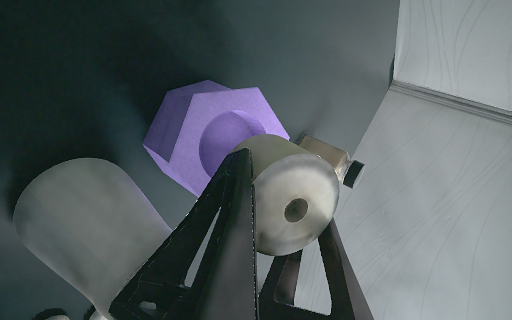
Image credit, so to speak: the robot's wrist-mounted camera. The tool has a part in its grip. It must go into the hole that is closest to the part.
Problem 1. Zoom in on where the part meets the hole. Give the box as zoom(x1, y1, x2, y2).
zoom(160, 80, 350, 270)
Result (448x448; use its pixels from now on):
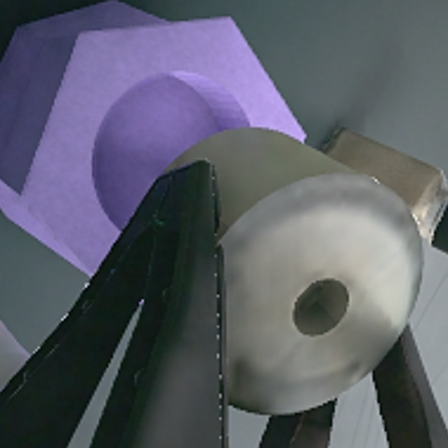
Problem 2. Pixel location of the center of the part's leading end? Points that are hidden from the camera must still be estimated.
(239, 230)
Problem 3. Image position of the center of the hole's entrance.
(179, 162)
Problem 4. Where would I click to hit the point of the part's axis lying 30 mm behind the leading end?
(304, 291)
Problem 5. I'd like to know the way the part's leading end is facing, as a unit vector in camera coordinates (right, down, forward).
[-0.40, -0.34, 0.85]
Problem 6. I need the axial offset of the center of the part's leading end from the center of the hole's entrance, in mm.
39 mm
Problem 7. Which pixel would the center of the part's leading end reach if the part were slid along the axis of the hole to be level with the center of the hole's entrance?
(172, 202)
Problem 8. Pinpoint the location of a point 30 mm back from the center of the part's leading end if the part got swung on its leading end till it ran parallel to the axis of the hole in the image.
(316, 263)
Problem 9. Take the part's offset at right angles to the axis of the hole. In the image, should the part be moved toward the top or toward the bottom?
Top
